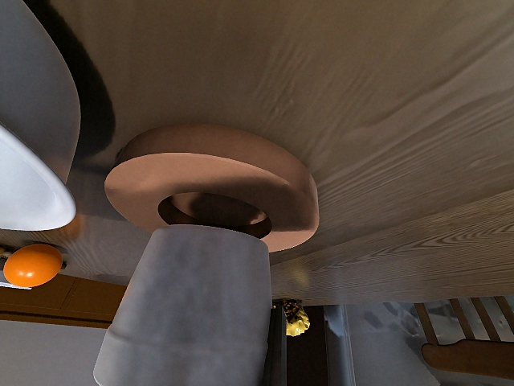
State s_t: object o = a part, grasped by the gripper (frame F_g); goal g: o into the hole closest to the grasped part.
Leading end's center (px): x=213, y=239
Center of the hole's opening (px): x=216, y=223
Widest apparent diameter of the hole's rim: 116 px
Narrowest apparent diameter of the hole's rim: 47 px
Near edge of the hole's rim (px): x=222, y=195
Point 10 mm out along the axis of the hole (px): x=213, y=236
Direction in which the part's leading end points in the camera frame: [0.10, -0.91, 0.41]
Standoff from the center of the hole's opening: 13.3 mm
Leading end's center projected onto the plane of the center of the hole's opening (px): x=217, y=220
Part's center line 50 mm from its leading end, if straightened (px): x=194, y=331

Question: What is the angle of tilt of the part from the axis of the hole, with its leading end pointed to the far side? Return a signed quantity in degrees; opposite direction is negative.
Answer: -8

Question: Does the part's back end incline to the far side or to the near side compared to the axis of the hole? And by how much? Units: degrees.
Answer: Far side, 8 deg

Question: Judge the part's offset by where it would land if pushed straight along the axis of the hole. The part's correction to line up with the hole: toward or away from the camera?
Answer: Away
